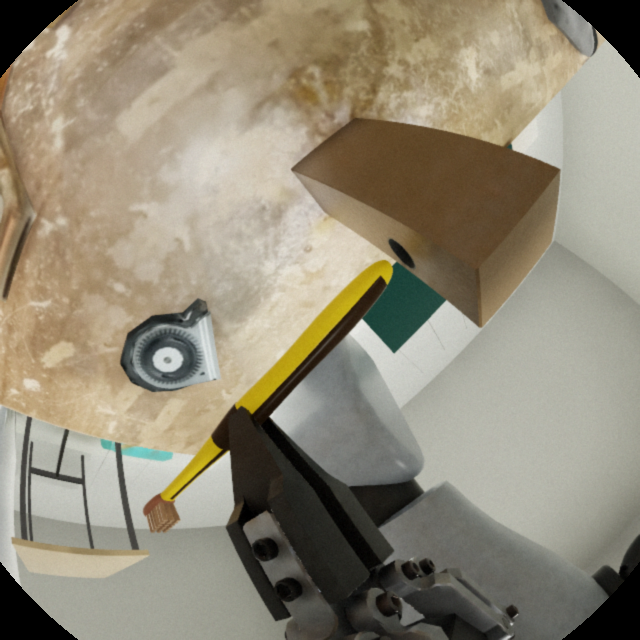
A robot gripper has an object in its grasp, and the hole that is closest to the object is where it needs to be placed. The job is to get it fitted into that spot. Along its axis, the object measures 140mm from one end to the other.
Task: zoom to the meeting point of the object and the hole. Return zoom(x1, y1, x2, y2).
zoom(270, 210, 430, 370)
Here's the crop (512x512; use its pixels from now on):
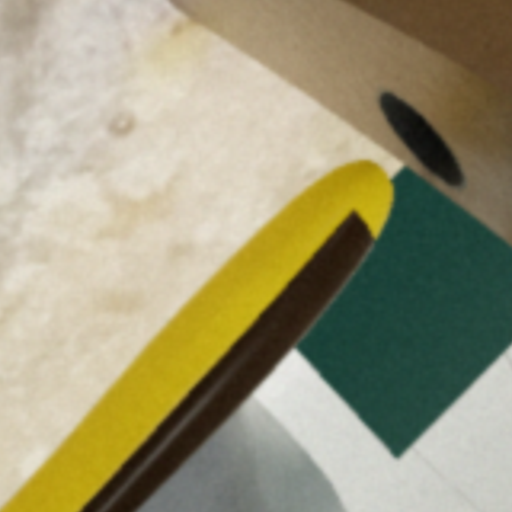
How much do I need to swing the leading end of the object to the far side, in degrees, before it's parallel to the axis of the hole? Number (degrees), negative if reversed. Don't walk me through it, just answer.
-7
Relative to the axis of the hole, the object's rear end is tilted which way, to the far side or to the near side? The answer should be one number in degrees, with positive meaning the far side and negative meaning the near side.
-7
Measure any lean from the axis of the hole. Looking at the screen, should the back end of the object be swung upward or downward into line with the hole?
upward
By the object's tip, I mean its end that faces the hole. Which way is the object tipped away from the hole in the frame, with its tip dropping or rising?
rising
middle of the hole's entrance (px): (421,140)
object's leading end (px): (381,173)
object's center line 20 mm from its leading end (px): (244,321)
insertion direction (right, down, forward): [0.72, -0.68, -0.11]
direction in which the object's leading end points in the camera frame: [0.68, -0.73, 0.01]
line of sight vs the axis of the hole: 75°
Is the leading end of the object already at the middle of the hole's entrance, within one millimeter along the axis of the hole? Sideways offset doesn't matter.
no
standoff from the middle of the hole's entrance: 5 mm
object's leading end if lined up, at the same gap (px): (383,175)
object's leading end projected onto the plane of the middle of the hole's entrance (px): (419,137)
